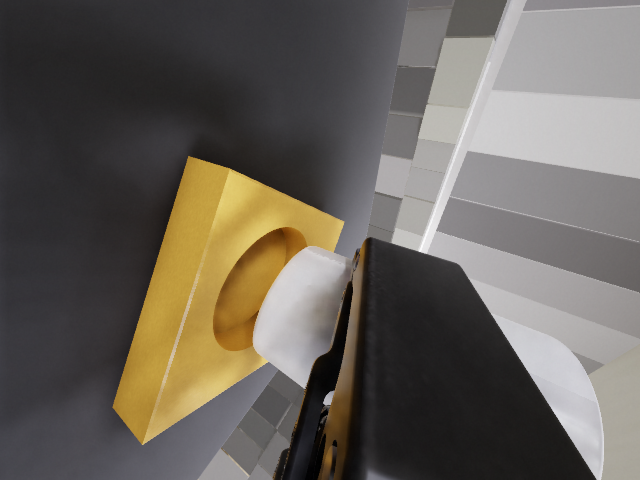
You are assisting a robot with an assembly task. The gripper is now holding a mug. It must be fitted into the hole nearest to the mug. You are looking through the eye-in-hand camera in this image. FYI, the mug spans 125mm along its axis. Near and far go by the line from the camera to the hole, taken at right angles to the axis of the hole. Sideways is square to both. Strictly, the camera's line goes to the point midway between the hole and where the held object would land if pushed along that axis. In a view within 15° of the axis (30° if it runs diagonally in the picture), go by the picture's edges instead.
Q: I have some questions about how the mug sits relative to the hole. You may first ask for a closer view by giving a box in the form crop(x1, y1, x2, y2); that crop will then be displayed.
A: crop(120, 190, 350, 420)
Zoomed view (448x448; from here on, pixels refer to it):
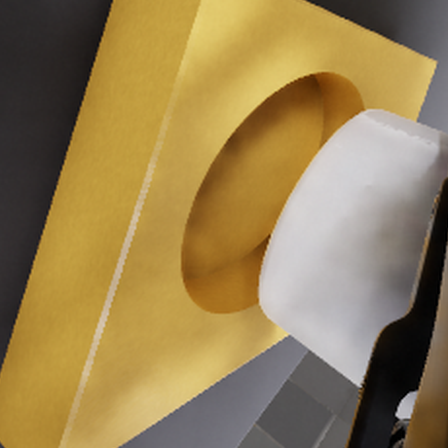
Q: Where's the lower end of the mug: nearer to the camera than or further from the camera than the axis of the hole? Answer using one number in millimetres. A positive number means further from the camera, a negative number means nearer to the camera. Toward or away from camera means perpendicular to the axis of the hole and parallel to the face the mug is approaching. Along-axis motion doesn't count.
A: 14.3
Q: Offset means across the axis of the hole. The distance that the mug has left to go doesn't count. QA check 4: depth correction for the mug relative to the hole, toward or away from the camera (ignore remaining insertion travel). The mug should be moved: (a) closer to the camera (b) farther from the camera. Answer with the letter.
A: a
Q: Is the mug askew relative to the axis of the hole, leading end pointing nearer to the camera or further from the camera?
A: nearer
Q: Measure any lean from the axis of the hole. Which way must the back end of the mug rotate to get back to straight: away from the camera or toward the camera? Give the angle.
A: Toward the camera, 7.4°
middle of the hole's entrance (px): [293, 190]
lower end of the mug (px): [330, 206]
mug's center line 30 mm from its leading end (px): [414, 252]
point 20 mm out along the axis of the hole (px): [349, 220]
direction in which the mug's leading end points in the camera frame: [-0.88, -0.38, 0.29]
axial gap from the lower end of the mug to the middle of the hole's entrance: 6.2 mm
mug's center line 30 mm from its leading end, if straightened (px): [412, 251]
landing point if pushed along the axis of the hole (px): [314, 198]
